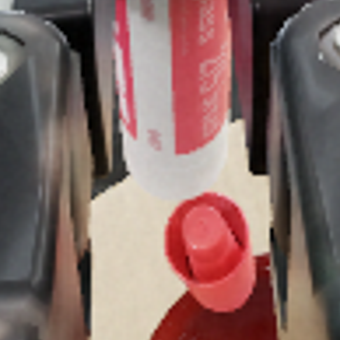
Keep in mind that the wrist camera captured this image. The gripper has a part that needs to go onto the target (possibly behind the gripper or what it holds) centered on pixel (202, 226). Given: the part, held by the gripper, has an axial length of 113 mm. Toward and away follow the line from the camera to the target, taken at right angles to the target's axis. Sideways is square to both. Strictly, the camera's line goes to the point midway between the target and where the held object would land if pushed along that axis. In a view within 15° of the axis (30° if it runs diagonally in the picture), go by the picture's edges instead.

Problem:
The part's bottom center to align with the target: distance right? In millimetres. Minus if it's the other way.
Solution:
-1
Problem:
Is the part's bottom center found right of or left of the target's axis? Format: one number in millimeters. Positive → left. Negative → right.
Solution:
-1
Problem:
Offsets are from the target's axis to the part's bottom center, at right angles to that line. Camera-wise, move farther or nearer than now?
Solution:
Farther
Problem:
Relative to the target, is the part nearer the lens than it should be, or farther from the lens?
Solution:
Nearer
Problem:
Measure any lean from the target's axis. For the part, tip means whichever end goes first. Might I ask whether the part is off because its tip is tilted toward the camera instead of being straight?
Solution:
No
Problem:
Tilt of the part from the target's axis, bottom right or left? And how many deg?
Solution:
9 deg left
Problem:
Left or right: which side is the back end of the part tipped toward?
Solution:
Right
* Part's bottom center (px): (176, 150)
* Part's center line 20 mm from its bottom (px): (173, 92)
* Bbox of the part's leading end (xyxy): [125, 101, 227, 203]
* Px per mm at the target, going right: 4.9
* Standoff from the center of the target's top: 41 mm
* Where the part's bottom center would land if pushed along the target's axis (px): (213, 240)
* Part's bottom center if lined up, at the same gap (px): (163, 135)
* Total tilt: 10 deg
